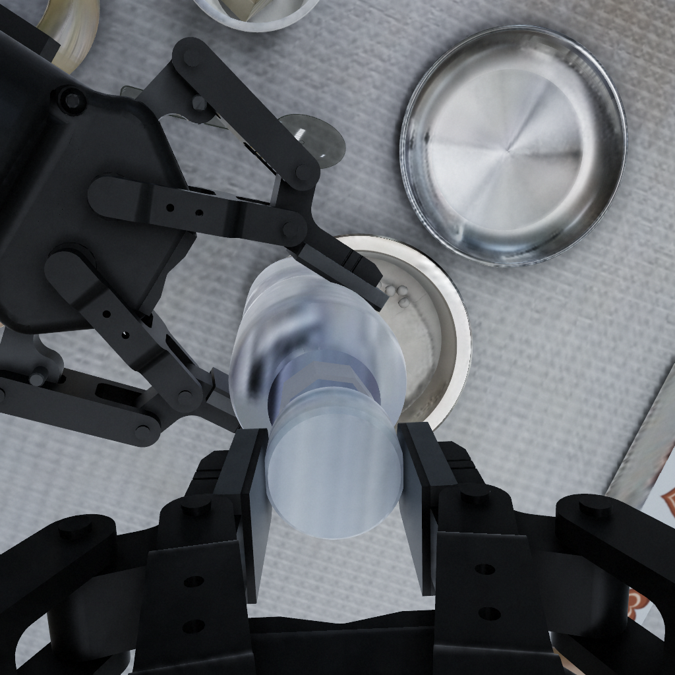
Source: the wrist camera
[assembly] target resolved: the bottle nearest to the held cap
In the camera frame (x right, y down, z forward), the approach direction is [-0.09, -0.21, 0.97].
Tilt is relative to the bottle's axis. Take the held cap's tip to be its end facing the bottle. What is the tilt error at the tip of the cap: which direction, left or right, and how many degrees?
Right, 4°
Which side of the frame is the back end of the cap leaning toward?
Left
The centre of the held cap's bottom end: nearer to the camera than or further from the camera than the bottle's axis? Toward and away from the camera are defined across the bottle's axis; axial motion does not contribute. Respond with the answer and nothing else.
further
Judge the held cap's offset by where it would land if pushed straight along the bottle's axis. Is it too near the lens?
No
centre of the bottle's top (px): (328, 420)
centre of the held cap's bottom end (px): (332, 449)
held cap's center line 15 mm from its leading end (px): (334, 474)
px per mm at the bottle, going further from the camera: 3.7
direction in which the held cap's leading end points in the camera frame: [-0.03, -0.21, 0.98]
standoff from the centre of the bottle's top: 1.1 cm
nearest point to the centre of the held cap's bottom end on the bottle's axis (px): (332, 436)
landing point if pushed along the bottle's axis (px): (329, 432)
